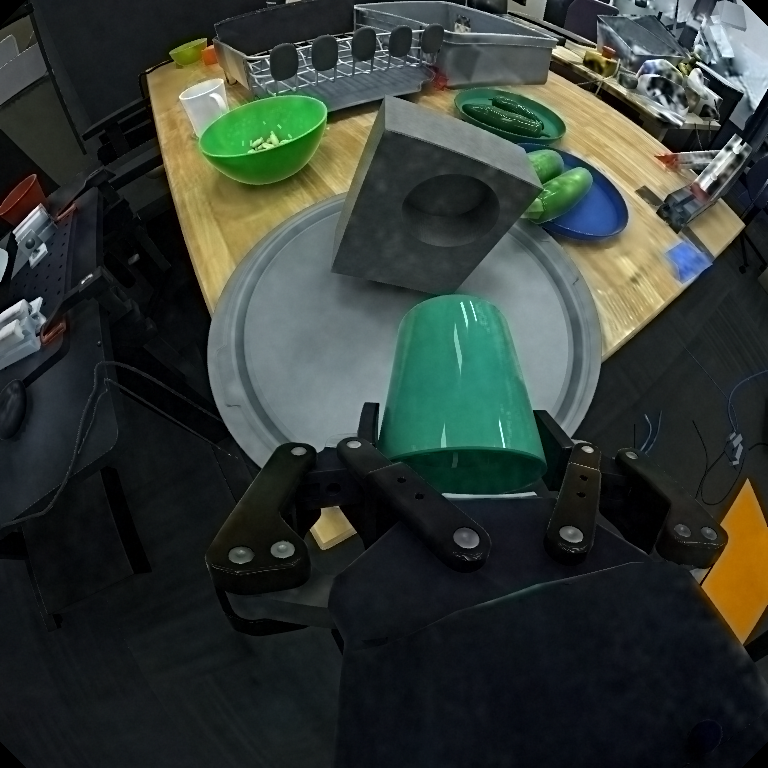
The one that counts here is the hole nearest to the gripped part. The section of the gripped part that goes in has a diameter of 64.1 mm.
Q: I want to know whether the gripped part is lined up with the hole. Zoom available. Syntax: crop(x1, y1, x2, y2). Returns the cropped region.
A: crop(230, 120, 690, 580)
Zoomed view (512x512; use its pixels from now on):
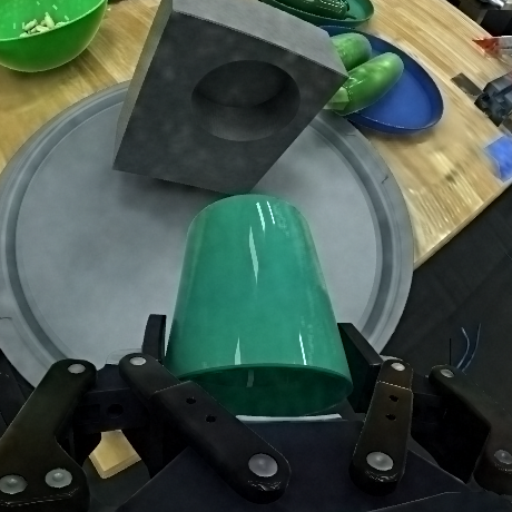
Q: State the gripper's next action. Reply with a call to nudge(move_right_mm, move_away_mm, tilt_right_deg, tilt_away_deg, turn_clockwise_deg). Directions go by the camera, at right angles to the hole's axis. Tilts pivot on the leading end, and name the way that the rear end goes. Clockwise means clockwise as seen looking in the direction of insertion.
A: nudge(7.2, -2.9, 2, 8, 0)
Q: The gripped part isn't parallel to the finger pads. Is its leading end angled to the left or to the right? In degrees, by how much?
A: Right, 1.3°
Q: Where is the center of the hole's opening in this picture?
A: (245, 104)
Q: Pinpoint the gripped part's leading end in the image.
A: (249, 231)
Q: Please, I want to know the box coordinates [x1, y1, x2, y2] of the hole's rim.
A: [190, 60, 300, 140]
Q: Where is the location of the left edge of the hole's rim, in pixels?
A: (191, 111)
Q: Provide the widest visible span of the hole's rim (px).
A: 110 px
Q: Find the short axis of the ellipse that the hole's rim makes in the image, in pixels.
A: 80 px
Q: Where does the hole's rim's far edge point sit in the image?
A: (250, 140)
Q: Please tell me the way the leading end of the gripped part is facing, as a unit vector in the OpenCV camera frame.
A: [0.07, -0.87, 0.49]
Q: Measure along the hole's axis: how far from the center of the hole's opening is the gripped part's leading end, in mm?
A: 87 mm
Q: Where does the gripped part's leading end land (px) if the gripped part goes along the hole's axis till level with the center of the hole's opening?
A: (234, 109)
